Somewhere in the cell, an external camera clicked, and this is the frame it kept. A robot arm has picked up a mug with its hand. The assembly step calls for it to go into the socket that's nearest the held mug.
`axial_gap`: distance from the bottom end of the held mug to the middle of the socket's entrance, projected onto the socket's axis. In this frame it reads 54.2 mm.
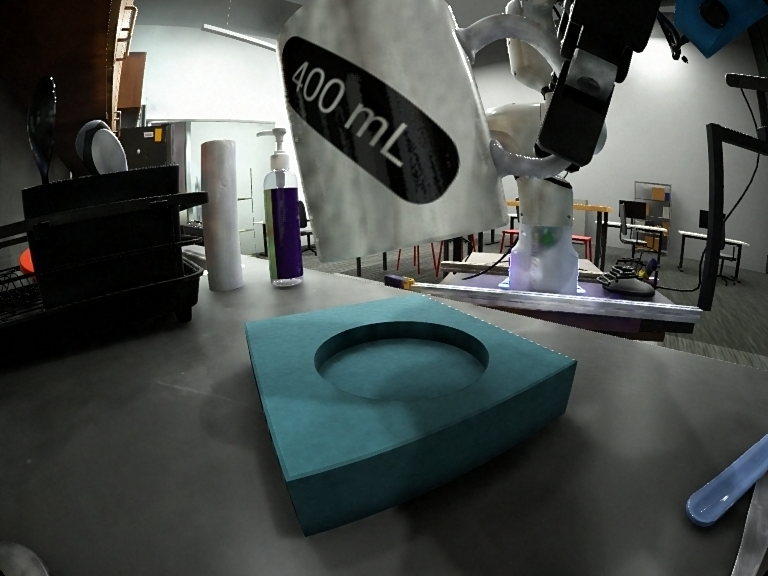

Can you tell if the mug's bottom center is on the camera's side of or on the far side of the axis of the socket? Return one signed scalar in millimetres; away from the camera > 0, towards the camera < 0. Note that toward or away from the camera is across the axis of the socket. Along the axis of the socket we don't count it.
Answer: -2.7

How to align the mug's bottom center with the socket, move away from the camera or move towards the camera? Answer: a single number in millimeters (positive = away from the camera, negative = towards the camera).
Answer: 2.7

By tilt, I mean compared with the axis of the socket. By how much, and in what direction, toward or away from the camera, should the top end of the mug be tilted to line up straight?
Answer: 5° toward the camera
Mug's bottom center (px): (414, 241)
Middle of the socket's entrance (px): (401, 351)
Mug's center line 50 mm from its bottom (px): (390, 133)
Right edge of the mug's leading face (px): (505, 224)
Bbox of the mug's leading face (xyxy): [319, 224, 509, 263]
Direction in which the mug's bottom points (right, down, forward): [0.21, 0.97, 0.15]
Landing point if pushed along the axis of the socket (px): (414, 353)
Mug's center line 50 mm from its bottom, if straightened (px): (411, 129)
